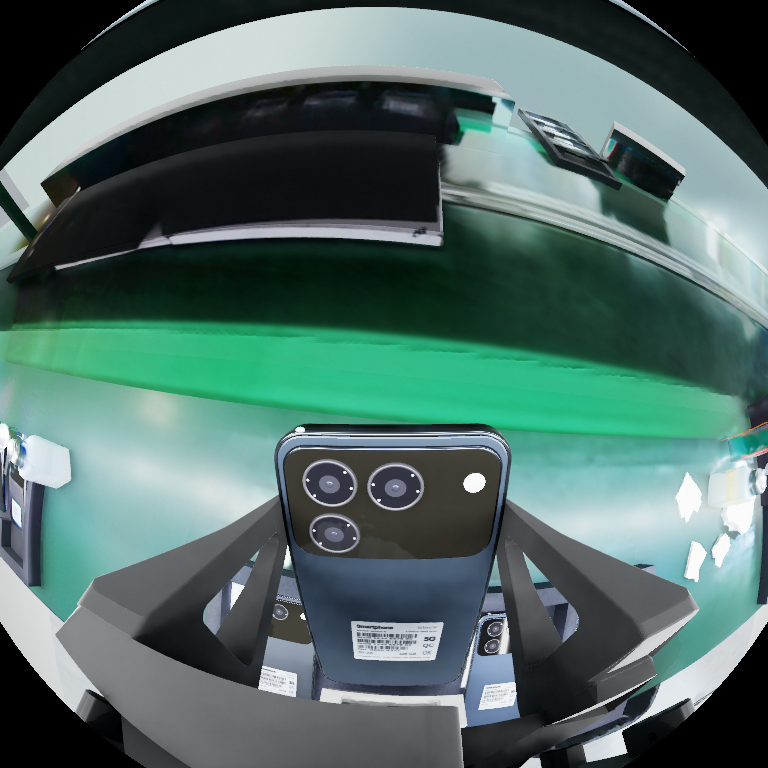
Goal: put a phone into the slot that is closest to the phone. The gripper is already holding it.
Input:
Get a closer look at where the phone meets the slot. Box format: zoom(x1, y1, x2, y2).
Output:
zoom(170, 318, 620, 768)
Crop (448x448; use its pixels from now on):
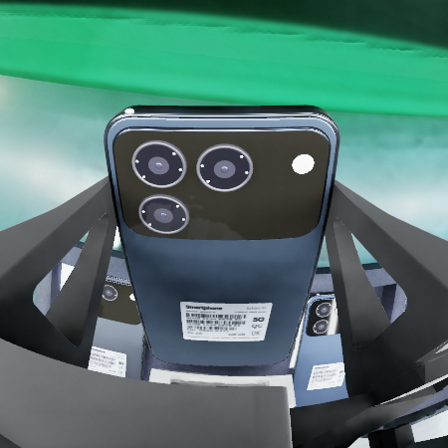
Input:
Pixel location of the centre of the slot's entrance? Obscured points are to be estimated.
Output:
(220, 385)
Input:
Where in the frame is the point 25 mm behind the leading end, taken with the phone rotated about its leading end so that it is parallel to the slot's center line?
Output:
(226, 344)
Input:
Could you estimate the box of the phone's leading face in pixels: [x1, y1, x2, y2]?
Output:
[166, 354, 277, 367]
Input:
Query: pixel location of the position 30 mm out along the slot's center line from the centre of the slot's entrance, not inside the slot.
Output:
(224, 373)
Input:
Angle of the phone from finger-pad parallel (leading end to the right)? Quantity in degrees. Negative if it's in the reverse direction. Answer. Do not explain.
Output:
2
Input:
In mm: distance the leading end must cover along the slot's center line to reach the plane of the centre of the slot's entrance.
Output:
Can't tell exactly at this size: roughly 61 to 91 mm. A closer look would settle it.
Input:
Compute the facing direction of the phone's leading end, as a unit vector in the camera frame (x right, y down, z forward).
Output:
[0.02, 0.99, 0.17]
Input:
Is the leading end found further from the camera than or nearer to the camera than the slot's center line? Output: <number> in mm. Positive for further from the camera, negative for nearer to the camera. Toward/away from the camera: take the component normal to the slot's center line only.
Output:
-16
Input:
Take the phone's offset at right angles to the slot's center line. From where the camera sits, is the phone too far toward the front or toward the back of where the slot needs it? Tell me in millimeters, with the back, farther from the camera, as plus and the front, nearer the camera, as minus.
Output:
-16 mm
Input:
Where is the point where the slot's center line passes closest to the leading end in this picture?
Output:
(236, 343)
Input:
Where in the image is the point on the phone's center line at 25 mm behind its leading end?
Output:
(221, 343)
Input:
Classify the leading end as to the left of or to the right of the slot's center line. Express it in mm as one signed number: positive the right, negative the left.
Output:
-5
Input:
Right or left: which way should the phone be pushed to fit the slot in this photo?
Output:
It should be pushed to the right.
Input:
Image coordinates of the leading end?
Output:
(221, 361)
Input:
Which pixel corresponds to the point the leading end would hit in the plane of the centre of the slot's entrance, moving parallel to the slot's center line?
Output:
(208, 399)
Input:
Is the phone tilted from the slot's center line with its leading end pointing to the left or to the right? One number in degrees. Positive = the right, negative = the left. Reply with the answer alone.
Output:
7
